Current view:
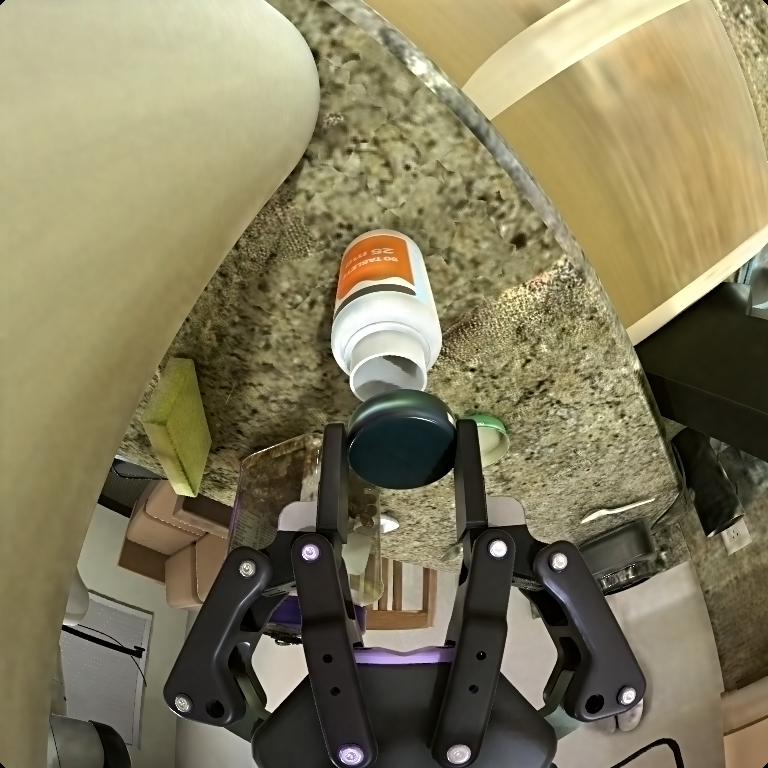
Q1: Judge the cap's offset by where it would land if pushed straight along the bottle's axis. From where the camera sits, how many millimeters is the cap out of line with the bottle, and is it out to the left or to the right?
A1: 4.0 mm, to the right
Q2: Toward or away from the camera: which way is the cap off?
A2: Away from the camera
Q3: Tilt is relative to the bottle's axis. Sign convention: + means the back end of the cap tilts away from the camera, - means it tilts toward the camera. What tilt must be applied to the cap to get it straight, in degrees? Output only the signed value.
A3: +8
